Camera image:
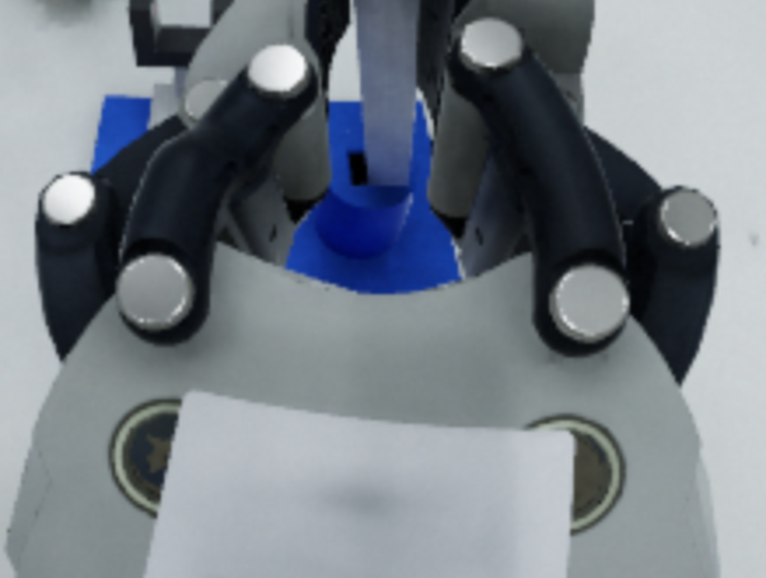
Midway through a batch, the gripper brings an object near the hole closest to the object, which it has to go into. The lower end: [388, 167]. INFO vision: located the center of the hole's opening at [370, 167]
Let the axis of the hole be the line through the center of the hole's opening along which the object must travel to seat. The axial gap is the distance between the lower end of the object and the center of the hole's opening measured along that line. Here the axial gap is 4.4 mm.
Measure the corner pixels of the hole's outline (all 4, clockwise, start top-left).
[347, 150], [388, 149], [393, 183], [351, 185]

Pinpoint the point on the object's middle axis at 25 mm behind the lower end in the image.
[388, 143]

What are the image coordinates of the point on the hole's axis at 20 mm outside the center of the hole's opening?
[377, 134]

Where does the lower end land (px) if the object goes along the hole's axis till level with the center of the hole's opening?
[387, 174]

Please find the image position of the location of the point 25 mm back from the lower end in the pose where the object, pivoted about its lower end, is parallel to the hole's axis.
[399, 125]

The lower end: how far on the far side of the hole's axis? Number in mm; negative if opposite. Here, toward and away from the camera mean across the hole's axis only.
-1.3

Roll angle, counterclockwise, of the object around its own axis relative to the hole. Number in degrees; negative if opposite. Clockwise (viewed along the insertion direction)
-8

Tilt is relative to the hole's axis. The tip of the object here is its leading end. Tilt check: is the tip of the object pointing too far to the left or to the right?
right

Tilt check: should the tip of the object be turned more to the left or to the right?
left

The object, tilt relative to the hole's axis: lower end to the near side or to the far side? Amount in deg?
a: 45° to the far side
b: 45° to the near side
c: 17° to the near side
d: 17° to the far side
d

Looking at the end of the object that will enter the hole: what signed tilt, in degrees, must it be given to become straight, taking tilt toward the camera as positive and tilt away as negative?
17°
